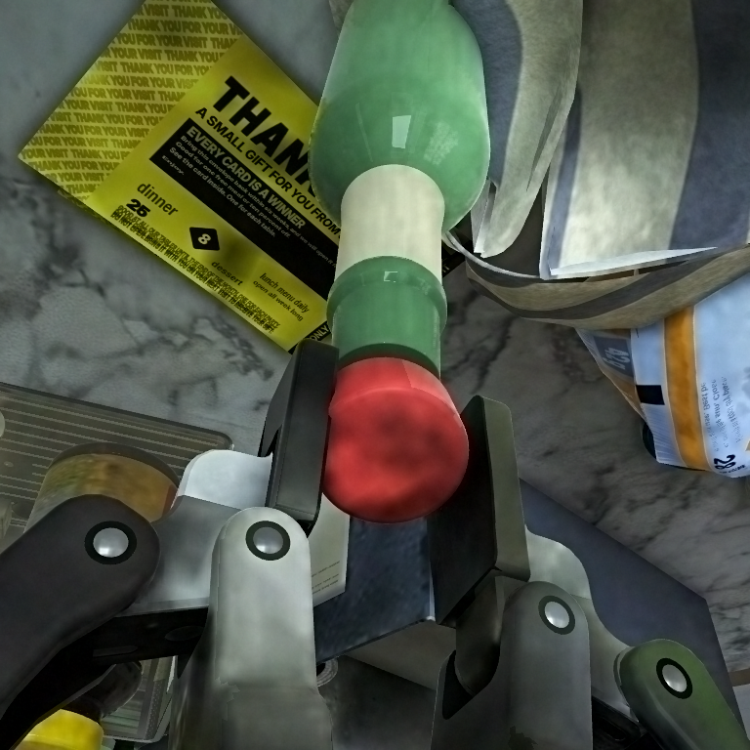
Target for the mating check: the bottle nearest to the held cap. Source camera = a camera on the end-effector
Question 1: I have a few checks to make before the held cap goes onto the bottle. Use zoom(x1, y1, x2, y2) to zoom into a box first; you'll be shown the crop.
zoom(270, 300, 500, 530)
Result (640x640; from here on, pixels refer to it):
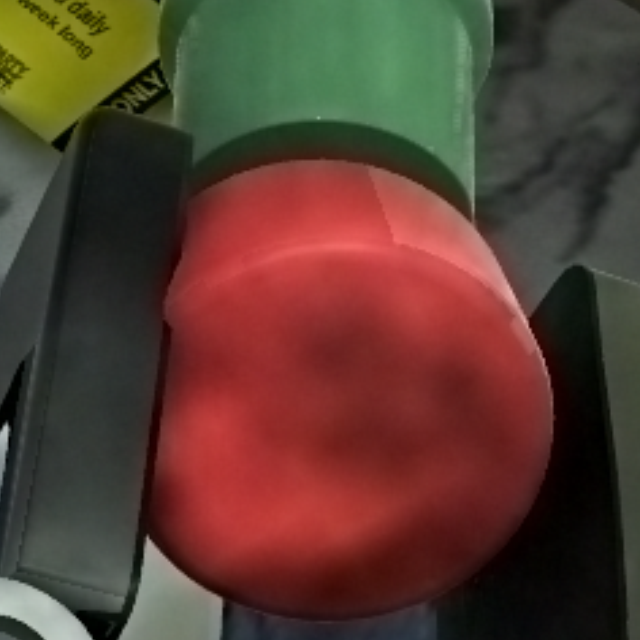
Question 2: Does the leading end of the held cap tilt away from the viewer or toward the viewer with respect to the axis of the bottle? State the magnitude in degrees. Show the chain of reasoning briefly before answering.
If it were straight, the held cap would be seen about 50° from end-on
It's seen about 26° from end-on
Its back end leans 50 - 26 = 24° toward the viewer, so its leading end points away from the viewer
Final answer: Away, 24°
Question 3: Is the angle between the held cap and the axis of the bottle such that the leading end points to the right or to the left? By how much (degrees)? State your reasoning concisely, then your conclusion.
Leading end at [314, 347]
10 mm back along its center line: [331, 419]
If it were straight, that would be at [312, 474]
The difference has a component of 18.1 px to the right
At about 16.65 px/mm, that's 18.1 / 16.65 = 1.1 mm
Its back end leans asin(1.1 / 10) = 6° that way, so its leading end points to the left
Final answer: Left, 6°
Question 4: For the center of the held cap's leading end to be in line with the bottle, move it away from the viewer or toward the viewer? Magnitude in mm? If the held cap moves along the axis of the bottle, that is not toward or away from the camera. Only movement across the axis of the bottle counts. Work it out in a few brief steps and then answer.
Leading end at [314, 347], bottle at [320, 231]
Gap along the axis ≈ 10.3 mm
Pushed straight on, it lands at [315, 229]
Its miss has a component of 2.8 px toward the viewer
Scale that way ≈ 10.12 px/mm
Offset = 2.8 / 10.12 = 0.3 mm
Final answer: Away, 0.3 mm
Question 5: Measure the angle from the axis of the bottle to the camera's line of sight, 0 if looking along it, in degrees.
47°
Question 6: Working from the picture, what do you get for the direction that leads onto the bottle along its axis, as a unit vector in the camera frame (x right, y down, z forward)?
[0.02, -0.72, 0.69]
